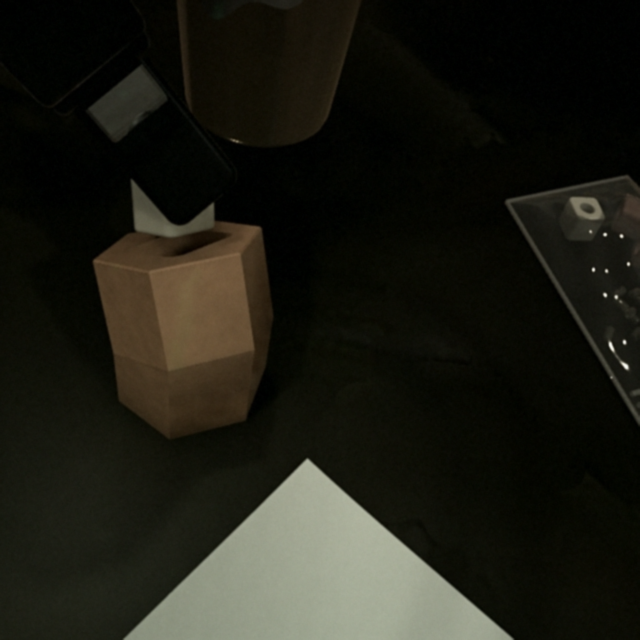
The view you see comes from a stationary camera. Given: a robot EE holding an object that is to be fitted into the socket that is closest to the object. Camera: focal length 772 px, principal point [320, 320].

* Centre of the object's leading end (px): [175, 230]
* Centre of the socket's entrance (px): [179, 242]
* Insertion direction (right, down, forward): [0.10, 0.92, 0.38]
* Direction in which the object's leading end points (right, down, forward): [-0.01, 0.94, 0.35]
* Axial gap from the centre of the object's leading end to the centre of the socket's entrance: 3 mm
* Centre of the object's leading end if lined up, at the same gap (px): [177, 231]
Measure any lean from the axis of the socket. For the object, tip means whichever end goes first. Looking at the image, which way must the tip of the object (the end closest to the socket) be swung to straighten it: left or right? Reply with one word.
right
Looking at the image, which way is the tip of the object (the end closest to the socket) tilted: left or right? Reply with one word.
left
